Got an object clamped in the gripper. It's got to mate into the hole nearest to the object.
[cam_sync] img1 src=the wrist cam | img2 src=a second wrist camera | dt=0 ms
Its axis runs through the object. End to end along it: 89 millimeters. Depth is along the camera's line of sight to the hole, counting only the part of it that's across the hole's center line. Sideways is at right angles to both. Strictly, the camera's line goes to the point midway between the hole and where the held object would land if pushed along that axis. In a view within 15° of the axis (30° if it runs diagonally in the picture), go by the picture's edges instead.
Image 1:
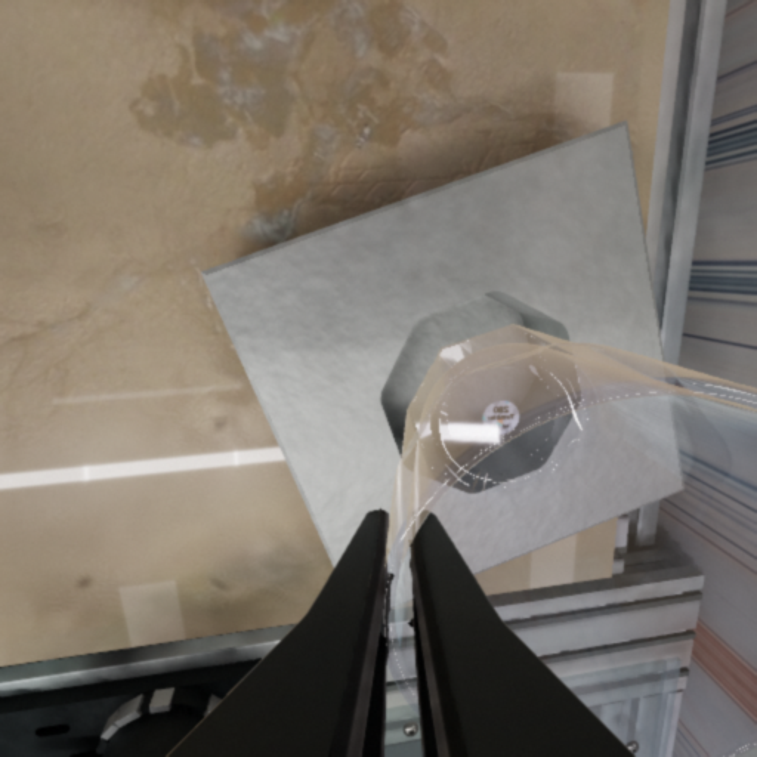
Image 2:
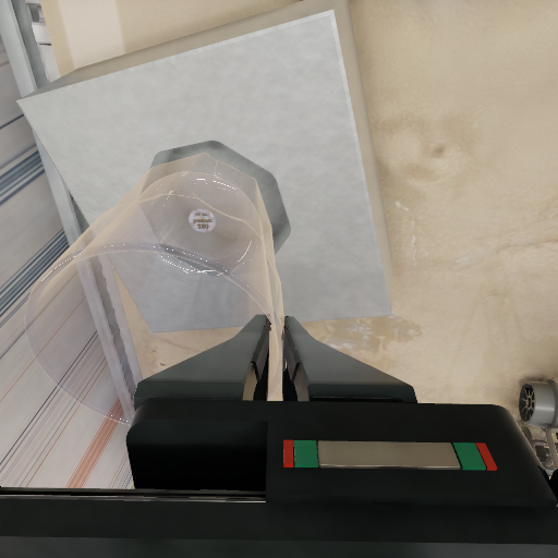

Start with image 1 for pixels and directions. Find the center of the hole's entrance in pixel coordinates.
[484, 398]
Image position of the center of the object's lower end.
[498, 414]
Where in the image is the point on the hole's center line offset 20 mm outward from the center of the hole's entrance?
[507, 416]
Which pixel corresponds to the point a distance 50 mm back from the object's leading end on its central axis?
[547, 490]
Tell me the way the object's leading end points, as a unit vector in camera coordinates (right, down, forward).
[0.01, -0.30, 0.95]
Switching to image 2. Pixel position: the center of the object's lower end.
[203, 217]
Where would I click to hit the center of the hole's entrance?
[213, 215]
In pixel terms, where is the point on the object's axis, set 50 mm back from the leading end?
[182, 280]
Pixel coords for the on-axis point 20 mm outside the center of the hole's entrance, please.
[200, 238]
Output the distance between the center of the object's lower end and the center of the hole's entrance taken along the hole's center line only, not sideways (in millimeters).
8.2 mm
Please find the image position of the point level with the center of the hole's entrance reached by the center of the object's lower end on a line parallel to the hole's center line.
[208, 208]
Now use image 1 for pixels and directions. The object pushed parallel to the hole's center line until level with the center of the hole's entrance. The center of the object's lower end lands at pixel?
[489, 407]
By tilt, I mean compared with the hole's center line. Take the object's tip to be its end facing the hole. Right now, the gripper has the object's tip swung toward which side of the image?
Right
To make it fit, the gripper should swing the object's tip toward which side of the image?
Left
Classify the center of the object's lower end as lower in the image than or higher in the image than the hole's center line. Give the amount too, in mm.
lower, 3.5 mm
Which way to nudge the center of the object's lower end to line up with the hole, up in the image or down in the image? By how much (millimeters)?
up, 3.5 mm
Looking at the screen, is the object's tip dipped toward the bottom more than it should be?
No
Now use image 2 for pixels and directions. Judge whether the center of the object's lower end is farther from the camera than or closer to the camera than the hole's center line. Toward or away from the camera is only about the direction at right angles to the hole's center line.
closer
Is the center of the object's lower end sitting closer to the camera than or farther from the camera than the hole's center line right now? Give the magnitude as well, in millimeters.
closer, 2.0 mm
